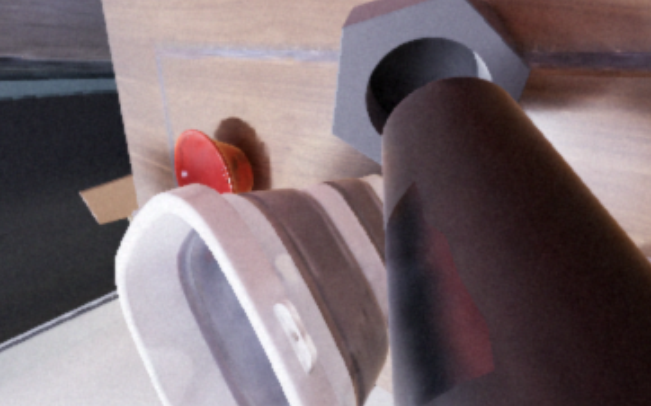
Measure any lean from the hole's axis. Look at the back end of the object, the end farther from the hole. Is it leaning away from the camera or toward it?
Away

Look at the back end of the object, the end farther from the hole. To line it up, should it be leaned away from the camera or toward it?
Toward it

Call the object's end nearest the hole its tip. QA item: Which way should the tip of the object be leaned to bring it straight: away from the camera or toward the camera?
The tip should be leaned 10° away from the camera.

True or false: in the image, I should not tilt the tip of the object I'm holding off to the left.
True

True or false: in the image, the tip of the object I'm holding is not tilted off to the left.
False

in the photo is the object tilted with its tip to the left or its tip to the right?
left

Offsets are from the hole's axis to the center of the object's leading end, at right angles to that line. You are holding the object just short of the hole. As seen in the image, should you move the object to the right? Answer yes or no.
No

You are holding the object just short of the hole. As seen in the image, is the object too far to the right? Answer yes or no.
Yes

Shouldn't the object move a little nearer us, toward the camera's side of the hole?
Yes

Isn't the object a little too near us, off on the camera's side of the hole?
No
